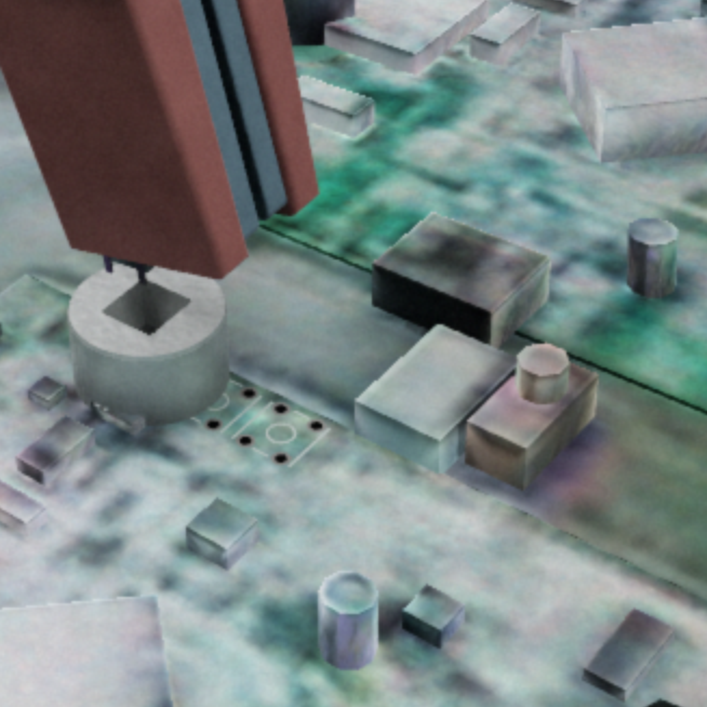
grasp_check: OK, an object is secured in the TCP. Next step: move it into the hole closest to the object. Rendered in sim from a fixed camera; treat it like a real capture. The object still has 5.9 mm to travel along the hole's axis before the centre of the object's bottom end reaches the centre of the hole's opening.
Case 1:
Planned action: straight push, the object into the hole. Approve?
Not yet. Swing the object's upper end 5° right, pivoting on its leading end. Then guide it straight in.
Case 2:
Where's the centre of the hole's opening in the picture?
[146, 306]
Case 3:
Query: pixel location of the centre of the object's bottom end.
[144, 262]
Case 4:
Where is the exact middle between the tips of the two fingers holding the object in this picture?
[185, 195]
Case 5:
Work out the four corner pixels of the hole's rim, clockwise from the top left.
[99, 312], [143, 278], [193, 300], [150, 335]
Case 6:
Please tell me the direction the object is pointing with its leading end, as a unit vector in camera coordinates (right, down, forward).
[0.20, 0.83, 0.52]
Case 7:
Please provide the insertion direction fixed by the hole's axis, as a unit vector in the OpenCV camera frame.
[0.12, 0.82, 0.56]
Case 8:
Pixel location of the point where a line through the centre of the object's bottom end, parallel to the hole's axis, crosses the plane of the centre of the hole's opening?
[147, 306]
